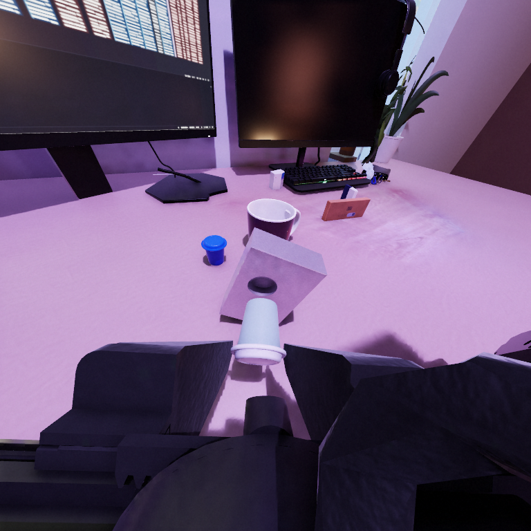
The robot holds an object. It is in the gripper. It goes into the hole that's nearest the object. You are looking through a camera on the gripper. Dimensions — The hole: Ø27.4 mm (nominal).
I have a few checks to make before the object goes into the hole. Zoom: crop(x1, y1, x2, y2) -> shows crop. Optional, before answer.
crop(160, 240, 310, 390)
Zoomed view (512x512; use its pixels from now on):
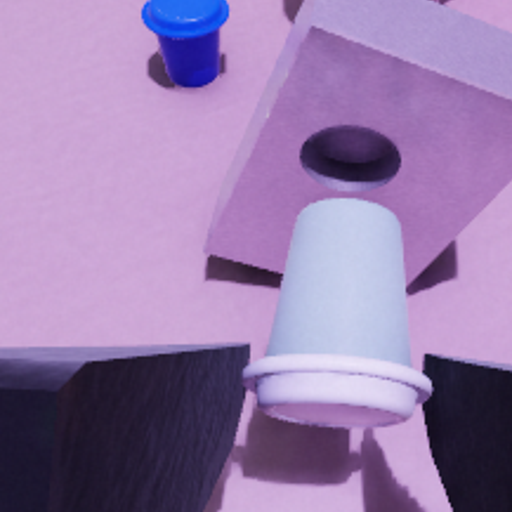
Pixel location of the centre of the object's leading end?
(348, 219)
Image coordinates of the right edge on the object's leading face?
(399, 223)
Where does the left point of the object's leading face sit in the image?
(297, 215)
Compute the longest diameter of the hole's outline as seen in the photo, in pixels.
101
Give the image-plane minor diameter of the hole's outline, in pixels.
66
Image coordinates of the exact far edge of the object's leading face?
(346, 240)
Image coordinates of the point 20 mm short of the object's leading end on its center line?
(342, 304)
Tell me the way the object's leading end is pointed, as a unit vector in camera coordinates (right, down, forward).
[0.05, -0.79, 0.61]
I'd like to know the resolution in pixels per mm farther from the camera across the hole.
2.4
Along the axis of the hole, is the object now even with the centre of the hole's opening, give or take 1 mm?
No
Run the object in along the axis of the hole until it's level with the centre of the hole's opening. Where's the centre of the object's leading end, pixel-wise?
(354, 149)
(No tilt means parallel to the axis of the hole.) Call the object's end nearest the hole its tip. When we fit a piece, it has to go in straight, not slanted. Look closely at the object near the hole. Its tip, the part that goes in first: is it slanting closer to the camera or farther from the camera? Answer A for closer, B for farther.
A
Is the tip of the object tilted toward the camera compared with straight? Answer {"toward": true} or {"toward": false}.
{"toward": true}
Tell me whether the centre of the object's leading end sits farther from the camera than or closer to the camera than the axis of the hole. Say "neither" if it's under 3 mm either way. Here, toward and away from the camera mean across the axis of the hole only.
Closer
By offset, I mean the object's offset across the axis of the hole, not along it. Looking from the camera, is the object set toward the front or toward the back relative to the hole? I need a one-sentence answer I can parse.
It is set toward the front.
